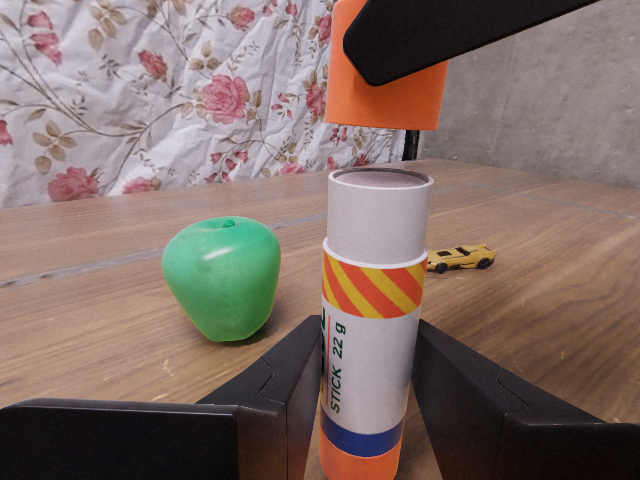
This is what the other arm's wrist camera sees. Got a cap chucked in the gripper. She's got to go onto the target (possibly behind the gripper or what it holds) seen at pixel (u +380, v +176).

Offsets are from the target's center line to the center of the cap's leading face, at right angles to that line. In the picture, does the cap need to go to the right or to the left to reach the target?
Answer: It needs to go to the right.
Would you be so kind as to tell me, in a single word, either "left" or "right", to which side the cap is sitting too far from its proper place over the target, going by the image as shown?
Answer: left
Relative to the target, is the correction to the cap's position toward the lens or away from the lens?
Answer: Toward the lens
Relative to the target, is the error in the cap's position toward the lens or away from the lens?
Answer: Away from the lens
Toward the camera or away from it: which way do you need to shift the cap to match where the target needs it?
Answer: Toward
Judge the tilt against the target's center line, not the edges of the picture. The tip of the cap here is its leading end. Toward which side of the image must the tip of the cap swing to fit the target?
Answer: Right
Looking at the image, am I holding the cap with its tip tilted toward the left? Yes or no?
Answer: Yes
